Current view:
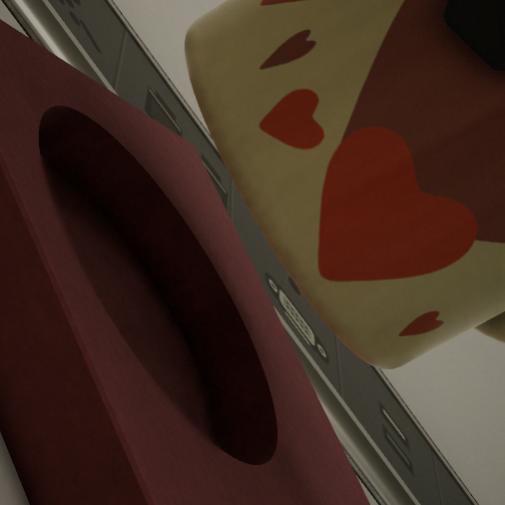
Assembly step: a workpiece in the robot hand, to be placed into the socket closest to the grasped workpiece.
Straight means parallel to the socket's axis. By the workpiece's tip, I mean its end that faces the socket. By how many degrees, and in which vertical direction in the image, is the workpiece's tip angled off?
2° up
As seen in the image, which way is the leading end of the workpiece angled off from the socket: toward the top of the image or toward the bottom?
top
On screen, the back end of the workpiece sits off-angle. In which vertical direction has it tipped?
Down
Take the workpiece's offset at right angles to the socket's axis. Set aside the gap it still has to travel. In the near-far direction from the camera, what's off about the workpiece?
It's too far from the camera.
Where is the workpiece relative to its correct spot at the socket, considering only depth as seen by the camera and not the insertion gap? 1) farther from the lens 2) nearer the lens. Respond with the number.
1
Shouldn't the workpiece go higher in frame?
No
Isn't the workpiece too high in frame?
Yes
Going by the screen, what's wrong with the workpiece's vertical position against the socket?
It's high
